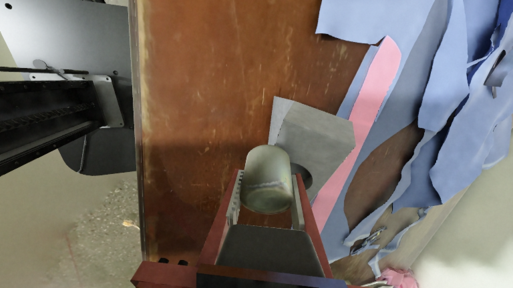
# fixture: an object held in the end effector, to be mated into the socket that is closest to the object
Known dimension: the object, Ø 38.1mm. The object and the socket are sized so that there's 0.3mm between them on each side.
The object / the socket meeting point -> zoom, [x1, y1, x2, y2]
[180, 50, 360, 230]
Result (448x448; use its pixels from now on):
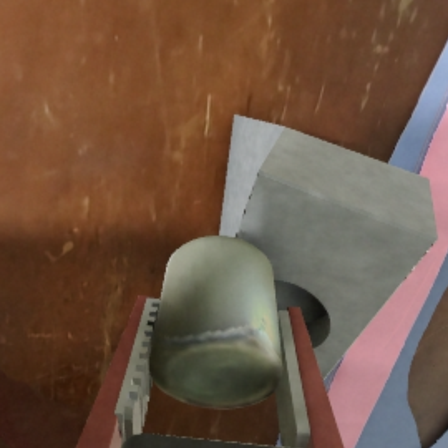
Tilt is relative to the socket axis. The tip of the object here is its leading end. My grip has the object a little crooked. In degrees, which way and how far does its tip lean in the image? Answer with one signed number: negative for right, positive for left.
18°
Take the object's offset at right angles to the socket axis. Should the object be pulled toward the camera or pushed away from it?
pushed
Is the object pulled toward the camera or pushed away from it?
pulled
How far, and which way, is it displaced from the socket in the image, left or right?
27.0 mm left
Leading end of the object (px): x=219, y=274
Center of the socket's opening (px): x=279, y=317
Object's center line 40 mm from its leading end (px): x=214, y=374
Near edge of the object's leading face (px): x=231, y=234
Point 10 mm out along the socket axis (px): x=274, y=335
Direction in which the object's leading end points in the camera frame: [0.09, -0.63, 0.77]
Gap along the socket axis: 11.1 mm
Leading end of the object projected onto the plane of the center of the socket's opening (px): x=228, y=256
